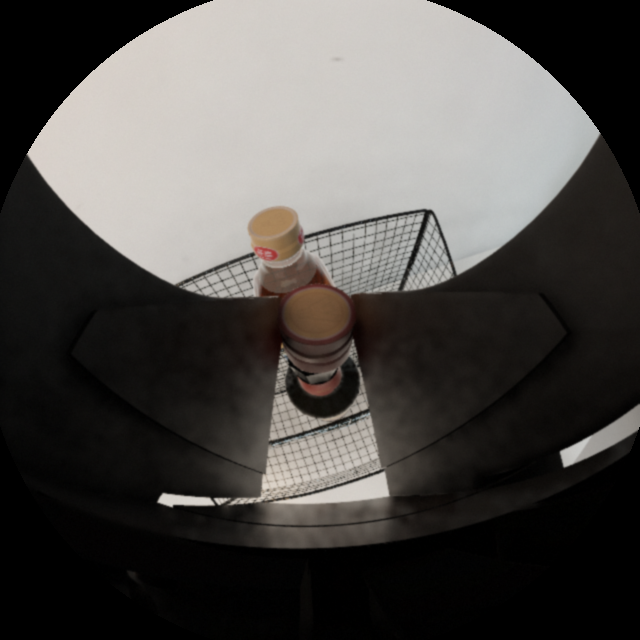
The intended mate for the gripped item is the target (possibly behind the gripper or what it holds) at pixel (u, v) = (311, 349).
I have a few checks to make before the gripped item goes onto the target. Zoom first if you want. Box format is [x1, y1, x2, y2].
[270, 300, 380, 410]
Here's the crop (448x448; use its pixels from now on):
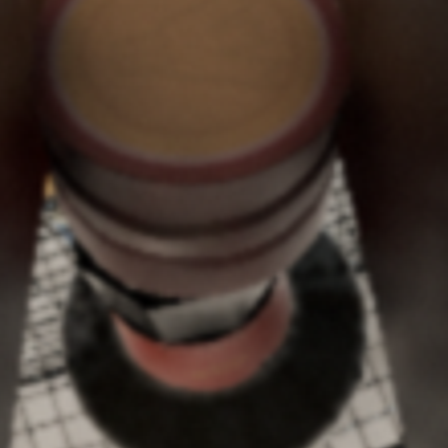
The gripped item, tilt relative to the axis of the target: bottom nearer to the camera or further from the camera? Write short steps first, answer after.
If it were straight, the gripped item would be seen about 21° from end-on
It's seen about 32° from end-on
Its top leans 32 - 21 = 11° further from the camera, so its bottom points nearer to the camera
Answer: Nearer
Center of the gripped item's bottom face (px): (195, 181)
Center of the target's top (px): (170, 202)
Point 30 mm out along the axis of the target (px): (134, 97)
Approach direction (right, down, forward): [0.08, 0.44, 0.89]
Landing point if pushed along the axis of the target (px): (198, 196)
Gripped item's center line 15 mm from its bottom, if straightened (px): (182, 130)
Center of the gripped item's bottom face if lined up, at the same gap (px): (164, 188)
